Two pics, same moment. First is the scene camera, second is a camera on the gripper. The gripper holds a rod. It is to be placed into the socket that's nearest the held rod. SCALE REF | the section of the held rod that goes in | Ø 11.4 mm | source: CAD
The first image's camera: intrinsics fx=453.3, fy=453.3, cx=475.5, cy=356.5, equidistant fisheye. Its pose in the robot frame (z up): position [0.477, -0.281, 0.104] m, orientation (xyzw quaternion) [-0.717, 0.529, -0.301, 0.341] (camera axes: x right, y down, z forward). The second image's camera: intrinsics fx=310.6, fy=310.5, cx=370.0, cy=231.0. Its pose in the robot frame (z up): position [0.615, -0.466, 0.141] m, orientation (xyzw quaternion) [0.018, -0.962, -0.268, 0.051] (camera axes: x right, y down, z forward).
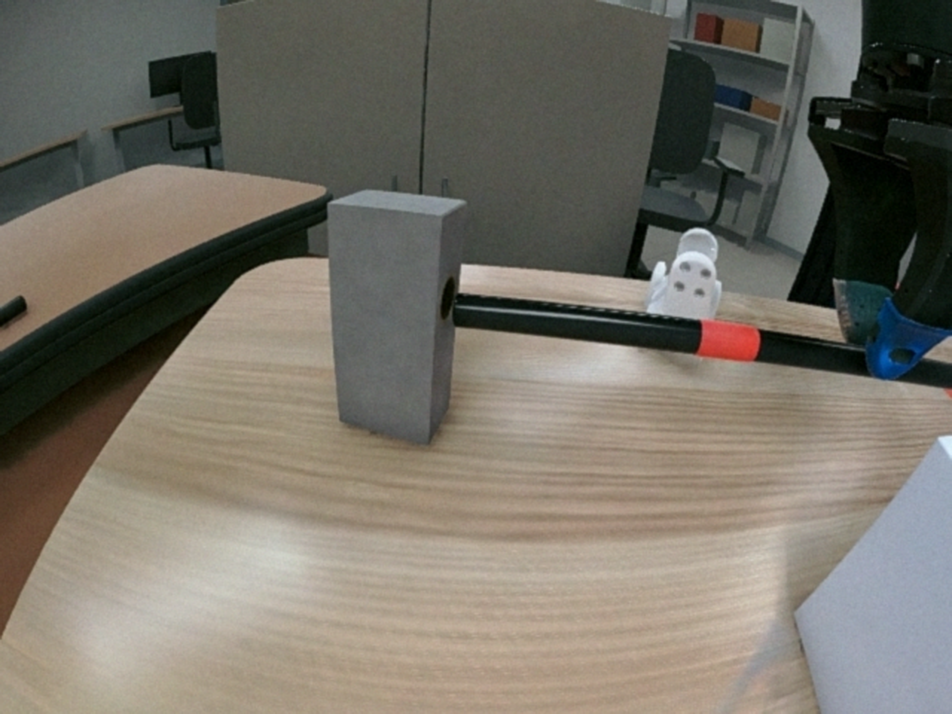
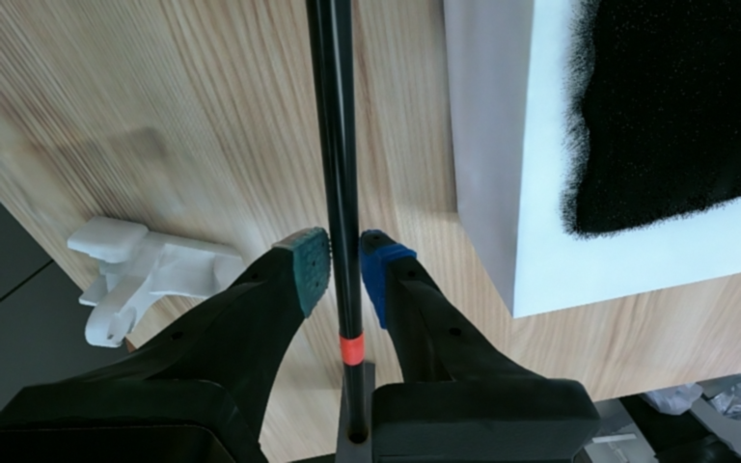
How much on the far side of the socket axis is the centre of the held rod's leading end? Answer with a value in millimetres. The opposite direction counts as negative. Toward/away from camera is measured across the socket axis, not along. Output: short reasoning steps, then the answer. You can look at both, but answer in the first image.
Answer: The first image: leading end at [454, 309], socket at [447, 298]
The second image: leading end at [357, 424], socket at [357, 432]
Let g be the gap along the axis, d the offset away from the first image's camera, and s the offset downward in the first image
s ≈ 3.3 mm
In the first image it looks 2.9 mm out along the axis: 0.97 g + 0.26 d = 2.9
In the second image it looks -0.6 mm across the axis (right is positive): -0.92 d + 0.38 s = -0.6
Solving: g = 2.4 mm, d = 2.0 mm
Answer: 2.0
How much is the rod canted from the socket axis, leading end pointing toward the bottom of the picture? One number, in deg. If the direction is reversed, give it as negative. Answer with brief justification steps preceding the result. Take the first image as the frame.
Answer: Leading end at [454, 309]
50 mm back along its center line: [609, 326]
If it were straight, that would be at [607, 341]
The difference has a component of 14.8 px toward the top of the picture
At about 3.17 px/mm, that's 14.8 / 3.17 = 4.7 mm
Its back end leans asin(4.7 / 50) = 5° that way, so its leading end points toward the bottom of the picture
Answer: 5
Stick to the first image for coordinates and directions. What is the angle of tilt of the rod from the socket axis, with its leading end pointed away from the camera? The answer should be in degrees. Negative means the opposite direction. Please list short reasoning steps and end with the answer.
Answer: If it were straight, the rod would be seen about 76° from end-on
It's seen about 78° from end-on
Its back end leans 78 - 76 = 2° further from the camera, so its leading end points nearer to the camera
Answer: -2
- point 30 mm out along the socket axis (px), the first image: [539, 316]
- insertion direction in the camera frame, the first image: [-0.96, -0.21, 0.17]
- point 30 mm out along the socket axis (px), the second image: [359, 406]
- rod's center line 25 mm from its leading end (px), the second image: [356, 405]
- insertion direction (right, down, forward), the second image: [-0.06, 0.86, 0.51]
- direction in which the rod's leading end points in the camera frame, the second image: [0.01, 0.82, 0.57]
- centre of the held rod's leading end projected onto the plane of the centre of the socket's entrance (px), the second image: [357, 426]
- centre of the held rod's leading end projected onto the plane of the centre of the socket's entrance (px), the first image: [447, 308]
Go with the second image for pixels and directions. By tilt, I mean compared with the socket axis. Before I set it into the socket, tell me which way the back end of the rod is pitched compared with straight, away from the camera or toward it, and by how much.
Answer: Toward the camera by 4°
